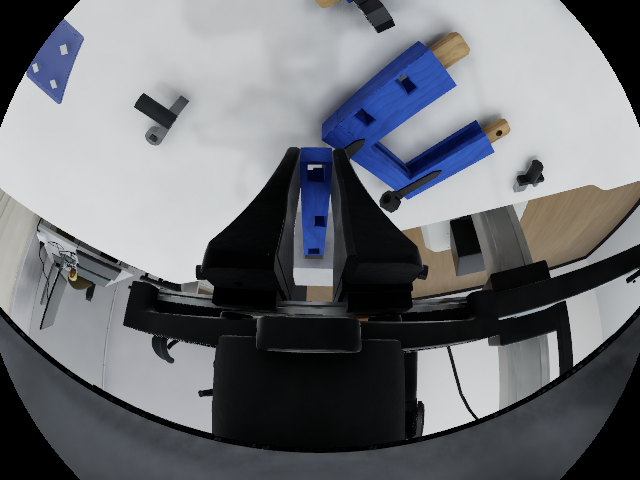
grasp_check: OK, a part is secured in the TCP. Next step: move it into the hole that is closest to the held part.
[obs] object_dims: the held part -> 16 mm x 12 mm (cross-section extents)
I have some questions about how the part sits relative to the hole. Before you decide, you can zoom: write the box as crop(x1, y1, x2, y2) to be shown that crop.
crop(260, 190, 360, 290)
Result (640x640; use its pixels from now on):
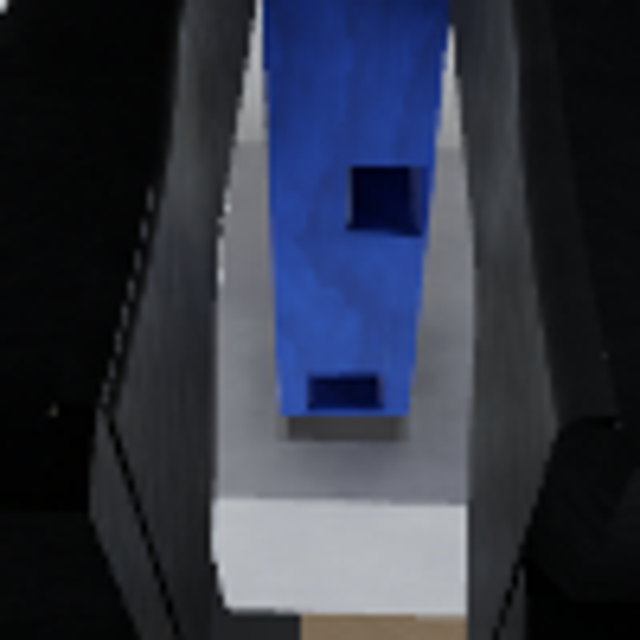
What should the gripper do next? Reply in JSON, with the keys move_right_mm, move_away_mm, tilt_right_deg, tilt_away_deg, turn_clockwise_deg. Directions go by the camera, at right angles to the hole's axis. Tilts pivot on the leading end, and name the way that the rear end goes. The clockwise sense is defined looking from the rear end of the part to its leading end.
{"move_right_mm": 0.0, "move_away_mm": 0.6, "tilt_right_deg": 0, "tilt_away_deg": -5, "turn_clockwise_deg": 3}
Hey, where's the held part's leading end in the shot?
[343, 375]
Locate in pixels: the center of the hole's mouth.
[342, 395]
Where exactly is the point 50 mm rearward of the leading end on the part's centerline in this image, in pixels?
[350, 117]
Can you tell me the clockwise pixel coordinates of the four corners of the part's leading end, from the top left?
[279, 334], [405, 333], [409, 416], [279, 417]
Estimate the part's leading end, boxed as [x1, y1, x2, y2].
[279, 333, 409, 417]
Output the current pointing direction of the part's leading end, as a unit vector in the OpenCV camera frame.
[-0.04, 0.53, 0.85]
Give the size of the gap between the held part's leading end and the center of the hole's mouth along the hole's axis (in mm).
7 mm
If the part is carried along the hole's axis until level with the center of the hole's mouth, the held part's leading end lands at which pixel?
[342, 399]
